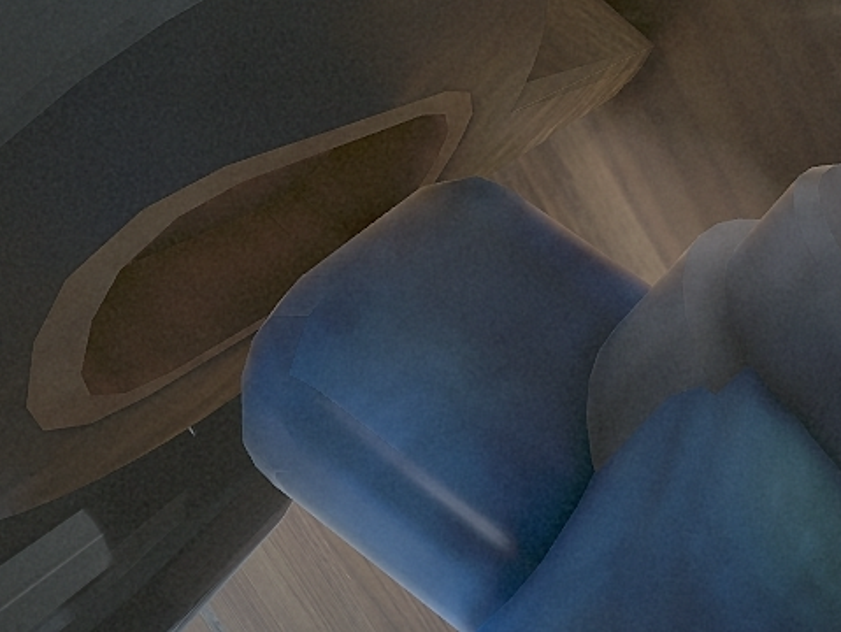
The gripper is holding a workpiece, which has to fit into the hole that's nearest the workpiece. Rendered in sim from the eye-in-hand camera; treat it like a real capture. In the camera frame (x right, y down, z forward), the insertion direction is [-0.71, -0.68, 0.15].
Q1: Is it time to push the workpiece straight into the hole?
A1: No. Tilt the workpiece's tail end 9° to the left, pivoting on its leading end. Shift the workpiece 3 mm toward the viewer. Then push it straight in.
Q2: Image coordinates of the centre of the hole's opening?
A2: (297, 242)
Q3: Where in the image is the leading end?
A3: (339, 269)
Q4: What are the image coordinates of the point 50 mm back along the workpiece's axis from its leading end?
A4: (795, 602)
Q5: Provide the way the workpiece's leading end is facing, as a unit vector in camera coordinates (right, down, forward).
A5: [-0.82, -0.56, 0.12]
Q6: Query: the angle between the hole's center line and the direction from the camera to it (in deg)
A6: 70°
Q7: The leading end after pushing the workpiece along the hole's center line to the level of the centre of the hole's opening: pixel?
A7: (313, 242)
